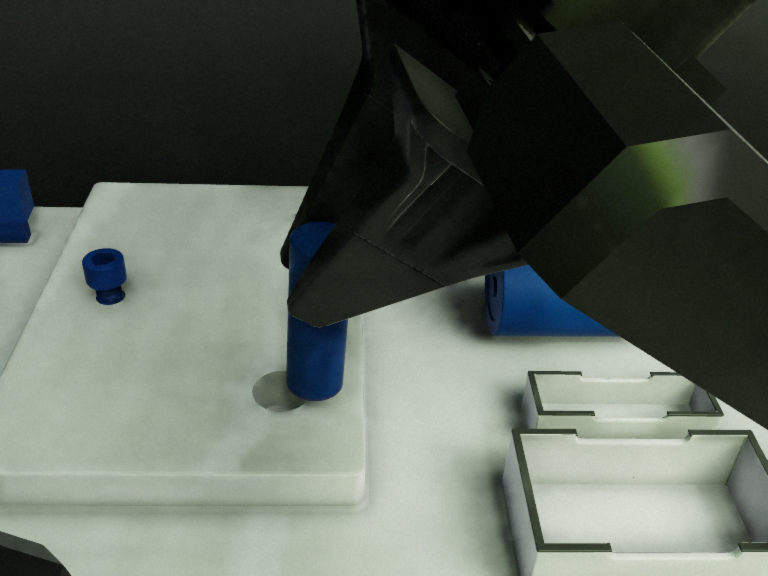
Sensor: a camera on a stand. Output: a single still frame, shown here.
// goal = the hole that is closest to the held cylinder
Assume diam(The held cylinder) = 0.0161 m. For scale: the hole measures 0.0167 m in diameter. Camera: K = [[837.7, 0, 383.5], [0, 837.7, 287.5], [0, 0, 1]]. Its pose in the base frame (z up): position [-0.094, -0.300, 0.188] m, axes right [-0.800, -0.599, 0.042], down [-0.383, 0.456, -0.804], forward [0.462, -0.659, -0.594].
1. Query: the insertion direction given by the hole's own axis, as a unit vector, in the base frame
[0.00, 0.00, -1.00]
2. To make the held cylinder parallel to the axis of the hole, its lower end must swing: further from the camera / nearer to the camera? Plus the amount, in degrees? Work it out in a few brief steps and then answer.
Lower end at [314, 382]
30 mm back along its center line: [319, 298]
If it were straight, that would be at [313, 298]
The difference has a component of 0.7 px nearer to the camera
At about 2.31 px/mm, that's 0.7 / 2.31 = 0.3 mm
Its back end leans asin(0.3 / 30) = 1° that way, so its lower end points further from the camera
Answer: nearer, 1 deg
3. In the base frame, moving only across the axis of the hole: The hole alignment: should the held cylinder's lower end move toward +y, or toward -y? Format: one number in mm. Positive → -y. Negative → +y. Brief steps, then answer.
Move to the right ≈ -9.3 mm, along [-0.74, -0.68, 0.00]
Move further from the camera ≈ 2.1 mm, along [0.68, -0.74, 0.00]
y: -9.3 × -0.68 + 2.1 × -0.74 = 4.8 mm
Answer: -4.8
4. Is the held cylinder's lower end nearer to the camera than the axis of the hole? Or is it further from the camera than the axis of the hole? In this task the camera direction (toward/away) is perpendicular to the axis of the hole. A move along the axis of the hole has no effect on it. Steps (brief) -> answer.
Lower end at [314, 382], hole at [282, 390]
Gap along the axis ≈ 4.5 mm
Pushed straight in, it lands at [314, 393]
Its miss has a component of 5.0 px nearer to the camera
Scale that way ≈ 2.41 px/mm
Offset = 5.0 / 2.41 = 2.1 mm
Answer: nearer
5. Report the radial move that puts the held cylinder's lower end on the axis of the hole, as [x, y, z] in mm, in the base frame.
[8.3, 4.8, 0.0]
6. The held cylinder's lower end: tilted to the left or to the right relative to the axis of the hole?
left
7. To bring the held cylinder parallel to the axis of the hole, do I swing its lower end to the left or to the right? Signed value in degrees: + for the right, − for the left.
3
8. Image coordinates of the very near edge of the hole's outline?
[282, 411]
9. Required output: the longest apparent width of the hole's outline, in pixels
59 px
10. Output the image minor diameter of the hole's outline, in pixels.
40 px
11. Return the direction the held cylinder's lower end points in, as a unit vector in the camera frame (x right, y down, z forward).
[-0.09, 0.80, 0.60]
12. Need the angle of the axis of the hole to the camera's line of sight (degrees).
47 deg
